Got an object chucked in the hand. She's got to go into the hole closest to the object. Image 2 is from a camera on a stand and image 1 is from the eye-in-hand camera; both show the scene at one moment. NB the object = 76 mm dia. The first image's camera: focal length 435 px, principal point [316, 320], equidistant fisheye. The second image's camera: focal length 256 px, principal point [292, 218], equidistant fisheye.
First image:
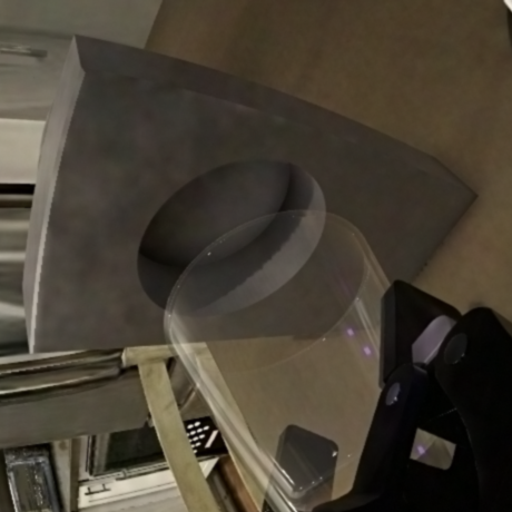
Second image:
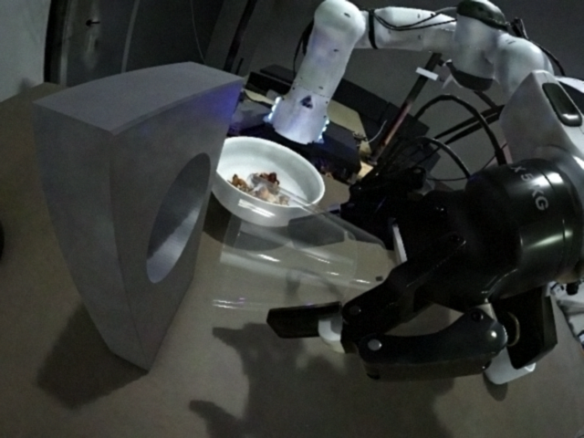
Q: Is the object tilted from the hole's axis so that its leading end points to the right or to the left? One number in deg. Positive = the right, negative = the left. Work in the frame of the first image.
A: +1
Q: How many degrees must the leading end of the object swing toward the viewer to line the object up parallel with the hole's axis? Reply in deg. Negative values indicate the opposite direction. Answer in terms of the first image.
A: +5
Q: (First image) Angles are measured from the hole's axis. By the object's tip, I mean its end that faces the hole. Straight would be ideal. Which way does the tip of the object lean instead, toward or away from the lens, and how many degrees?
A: Away from the lens, 5°
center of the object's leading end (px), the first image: [272, 303]
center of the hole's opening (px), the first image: [237, 247]
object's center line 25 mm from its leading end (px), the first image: [304, 359]
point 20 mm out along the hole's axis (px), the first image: [258, 283]
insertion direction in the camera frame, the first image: [-0.49, -0.73, 0.47]
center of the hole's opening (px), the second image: [181, 218]
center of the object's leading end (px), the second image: [231, 238]
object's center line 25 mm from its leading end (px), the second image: [274, 251]
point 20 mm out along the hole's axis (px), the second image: [213, 232]
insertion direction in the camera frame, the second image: [-0.92, -0.38, -0.13]
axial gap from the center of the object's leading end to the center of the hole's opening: 30.9 mm
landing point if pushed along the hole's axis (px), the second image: [182, 218]
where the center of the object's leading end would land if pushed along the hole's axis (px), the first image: [237, 245]
